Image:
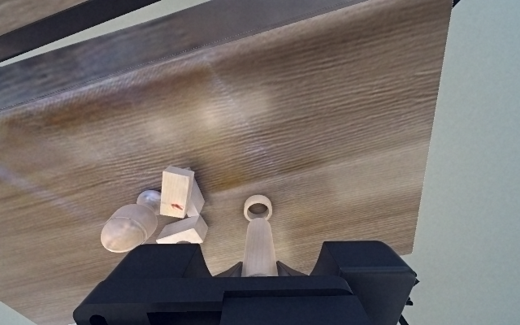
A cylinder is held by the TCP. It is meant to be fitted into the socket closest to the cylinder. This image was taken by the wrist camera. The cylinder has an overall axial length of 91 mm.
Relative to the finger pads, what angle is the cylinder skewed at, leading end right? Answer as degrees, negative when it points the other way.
0
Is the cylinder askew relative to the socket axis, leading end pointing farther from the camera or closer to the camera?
farther
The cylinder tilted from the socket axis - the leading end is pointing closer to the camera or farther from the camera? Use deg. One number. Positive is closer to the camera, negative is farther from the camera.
-17
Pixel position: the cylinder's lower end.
(259,229)
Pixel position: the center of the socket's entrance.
(258,212)
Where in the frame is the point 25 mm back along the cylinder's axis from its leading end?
(259,240)
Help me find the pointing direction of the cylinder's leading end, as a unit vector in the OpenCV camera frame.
[-0.01, -0.10, 1.00]
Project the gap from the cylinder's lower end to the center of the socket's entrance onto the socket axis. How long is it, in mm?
32.1 mm
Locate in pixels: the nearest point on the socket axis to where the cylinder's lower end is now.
(258,229)
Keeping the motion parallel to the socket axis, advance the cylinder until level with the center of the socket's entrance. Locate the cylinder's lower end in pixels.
(258,212)
